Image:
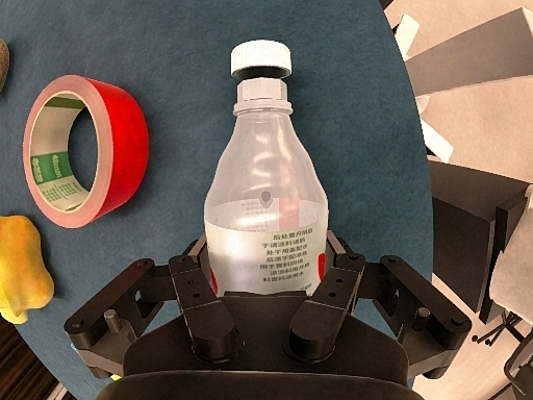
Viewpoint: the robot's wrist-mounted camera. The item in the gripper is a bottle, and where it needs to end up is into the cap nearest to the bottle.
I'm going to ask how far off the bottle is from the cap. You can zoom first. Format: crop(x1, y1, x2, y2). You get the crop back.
crop(190, 20, 380, 210)
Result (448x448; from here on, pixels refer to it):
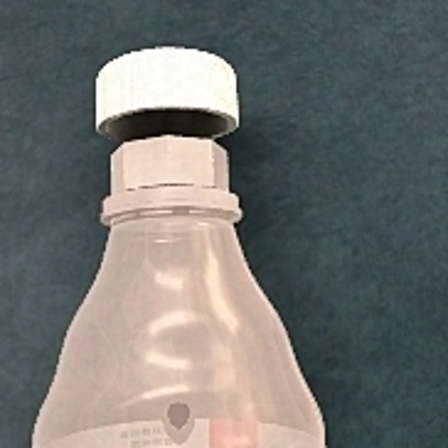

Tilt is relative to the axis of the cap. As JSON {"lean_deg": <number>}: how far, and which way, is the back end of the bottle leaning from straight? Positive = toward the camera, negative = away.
{"lean_deg": 2}

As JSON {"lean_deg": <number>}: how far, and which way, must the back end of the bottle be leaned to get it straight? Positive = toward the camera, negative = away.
{"lean_deg": -2}
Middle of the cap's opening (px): [167, 127]
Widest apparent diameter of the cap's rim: 124 px
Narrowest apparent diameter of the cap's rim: 33 px
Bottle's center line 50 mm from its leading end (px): [175, 366]
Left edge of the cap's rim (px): [105, 130]
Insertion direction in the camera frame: [-0.03, -0.97, -0.25]
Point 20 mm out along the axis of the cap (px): [170, 211]
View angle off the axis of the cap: 74°
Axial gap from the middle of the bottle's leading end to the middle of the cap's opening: 5 mm
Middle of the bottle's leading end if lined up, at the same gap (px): [168, 149]
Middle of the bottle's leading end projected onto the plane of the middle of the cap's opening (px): [168, 130]
